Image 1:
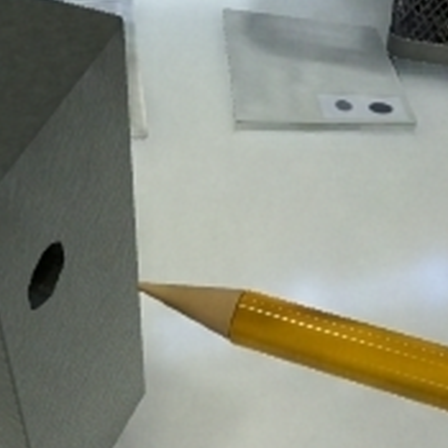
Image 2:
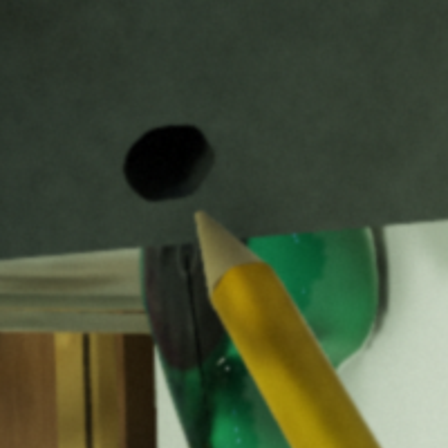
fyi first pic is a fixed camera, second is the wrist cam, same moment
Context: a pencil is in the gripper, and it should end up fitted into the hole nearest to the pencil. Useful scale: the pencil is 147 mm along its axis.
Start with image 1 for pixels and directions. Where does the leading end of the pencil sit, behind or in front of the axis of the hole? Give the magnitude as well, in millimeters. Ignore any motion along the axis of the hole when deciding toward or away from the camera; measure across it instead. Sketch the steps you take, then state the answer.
Image 1: leading end at (137, 285), hole at (46, 275)
Image 2: leading end at (199, 212), hole at (170, 163)
Let g be the gap along the axis, d the offset away from image 1's camera, and s the offset downward in image 1
s ≈ -3.4 mm
In image 1 it looks 11.8 mm out along the axis: 0.93 g + 0.38 d = 11.8
In image 2 it looks 0.1 mm across the axis (right is positive): 1.0 d + 0.06 s = 0.1
Solving: g = 12.6 mm, d = 0.3 mm
Answer: 0.3 mm behind
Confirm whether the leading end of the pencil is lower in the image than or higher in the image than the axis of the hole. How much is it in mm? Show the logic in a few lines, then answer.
Leading end at (137, 285), hole at (46, 275)
Gap along the axis ≈ 12.7 mm
Pushed straight in, it lands at (55, 253)
Its miss has a component of 24.1 px toward the top of the picture
Scale that way ≈ 7.1 px/mm
Offset = 24.1 / 7.1 = 3.4 mm
Answer: 3.4 mm higher
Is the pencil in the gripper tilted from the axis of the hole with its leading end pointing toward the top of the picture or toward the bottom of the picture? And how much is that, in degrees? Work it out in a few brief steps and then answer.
Leading end at (137, 285)
30 mm back along its center line: (368, 354)
If it were straight, that would be at (361, 372)
The difference has a component of 18.6 px toward the top of the picture
At about 8.24 px/mm, that's 18.6 / 8.24 = 2.3 mm
Its tail end leans asin(2.3 / 30) = 4° that way, so its leading end points toward the bottom of the picture
Answer: 4 deg down
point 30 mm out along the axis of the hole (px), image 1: (250, 357)
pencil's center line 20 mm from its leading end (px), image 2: (266, 328)
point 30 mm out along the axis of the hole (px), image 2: (272, 342)
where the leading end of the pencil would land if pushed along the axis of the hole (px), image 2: (158, 141)
